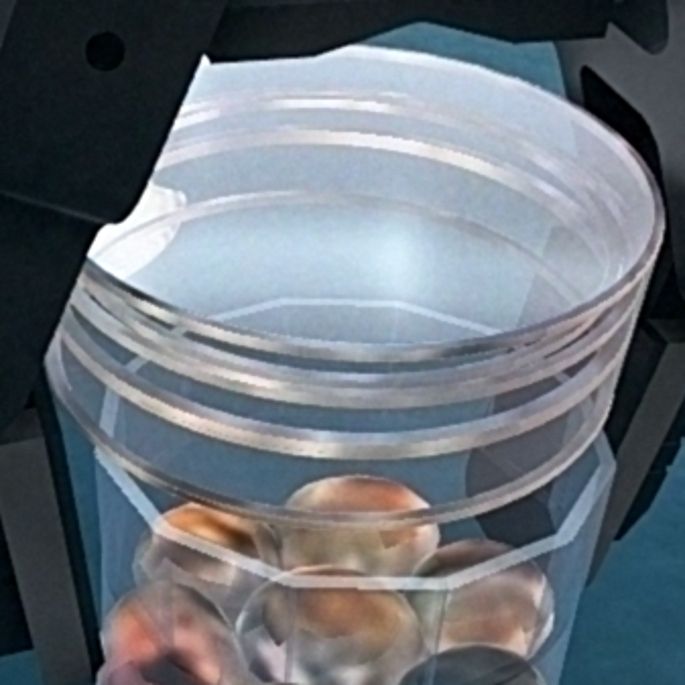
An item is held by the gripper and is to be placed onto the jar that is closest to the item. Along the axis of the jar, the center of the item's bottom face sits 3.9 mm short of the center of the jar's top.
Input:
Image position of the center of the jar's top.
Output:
[353, 420]
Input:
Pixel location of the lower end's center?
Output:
[329, 339]
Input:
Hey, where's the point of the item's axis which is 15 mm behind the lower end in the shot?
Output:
[341, 199]
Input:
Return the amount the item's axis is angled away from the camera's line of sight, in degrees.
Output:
55°
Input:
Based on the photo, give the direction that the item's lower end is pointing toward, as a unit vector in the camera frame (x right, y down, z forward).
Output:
[-0.04, 0.71, 0.70]
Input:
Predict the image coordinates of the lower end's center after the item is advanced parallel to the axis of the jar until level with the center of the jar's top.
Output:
[327, 373]
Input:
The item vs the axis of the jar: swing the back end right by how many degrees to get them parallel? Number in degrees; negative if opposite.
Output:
-1
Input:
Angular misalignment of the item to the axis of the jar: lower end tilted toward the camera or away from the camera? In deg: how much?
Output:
Away, 5°
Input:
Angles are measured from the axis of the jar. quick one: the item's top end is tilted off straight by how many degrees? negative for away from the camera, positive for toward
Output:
+5°
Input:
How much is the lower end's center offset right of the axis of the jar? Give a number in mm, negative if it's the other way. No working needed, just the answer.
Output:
-2.9
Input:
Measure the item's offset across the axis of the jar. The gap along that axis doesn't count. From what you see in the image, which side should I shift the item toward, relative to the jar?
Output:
The right
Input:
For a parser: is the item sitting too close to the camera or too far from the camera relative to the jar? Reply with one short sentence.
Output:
It is too far from the camera.
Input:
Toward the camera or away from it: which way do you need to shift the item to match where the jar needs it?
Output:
Toward
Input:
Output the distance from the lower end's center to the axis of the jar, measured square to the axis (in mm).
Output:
8.6 mm
